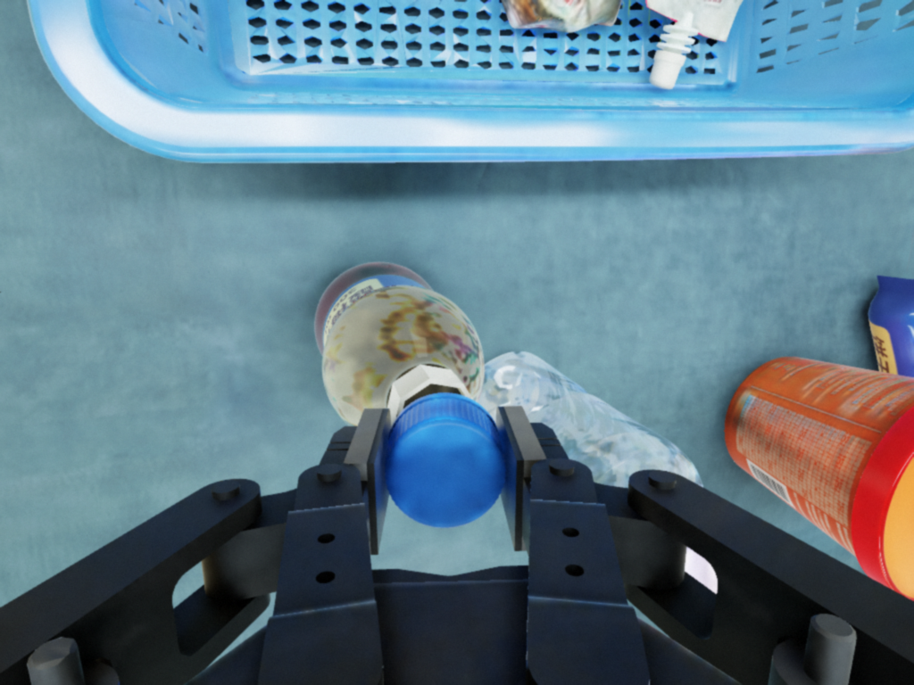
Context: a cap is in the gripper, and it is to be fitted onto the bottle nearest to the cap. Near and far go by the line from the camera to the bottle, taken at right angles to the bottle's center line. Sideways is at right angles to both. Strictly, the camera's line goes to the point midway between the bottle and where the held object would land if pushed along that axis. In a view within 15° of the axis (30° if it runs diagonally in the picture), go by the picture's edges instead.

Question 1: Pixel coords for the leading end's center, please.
(444, 445)

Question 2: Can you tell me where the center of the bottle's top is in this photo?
(437, 420)

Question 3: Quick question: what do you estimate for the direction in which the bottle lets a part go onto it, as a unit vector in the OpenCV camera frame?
[-0.25, -0.23, 0.94]

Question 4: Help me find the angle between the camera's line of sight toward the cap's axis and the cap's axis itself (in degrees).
24

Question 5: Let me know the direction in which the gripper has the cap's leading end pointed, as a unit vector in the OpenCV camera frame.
[-0.05, -0.23, 0.97]

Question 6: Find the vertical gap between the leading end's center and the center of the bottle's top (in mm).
5.6

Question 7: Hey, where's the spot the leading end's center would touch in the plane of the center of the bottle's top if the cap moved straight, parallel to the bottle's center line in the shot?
(439, 437)

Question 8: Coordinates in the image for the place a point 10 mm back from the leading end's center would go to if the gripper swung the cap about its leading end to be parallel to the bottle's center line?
(452, 461)

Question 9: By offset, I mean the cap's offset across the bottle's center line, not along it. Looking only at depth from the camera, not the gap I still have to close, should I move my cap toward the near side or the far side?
Toward the near side.

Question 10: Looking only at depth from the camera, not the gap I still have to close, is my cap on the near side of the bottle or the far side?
It's on the far side.

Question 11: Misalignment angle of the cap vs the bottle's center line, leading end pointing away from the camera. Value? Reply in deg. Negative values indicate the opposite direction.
5

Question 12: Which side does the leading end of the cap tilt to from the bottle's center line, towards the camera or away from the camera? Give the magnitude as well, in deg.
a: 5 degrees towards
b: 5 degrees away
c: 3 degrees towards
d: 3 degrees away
b
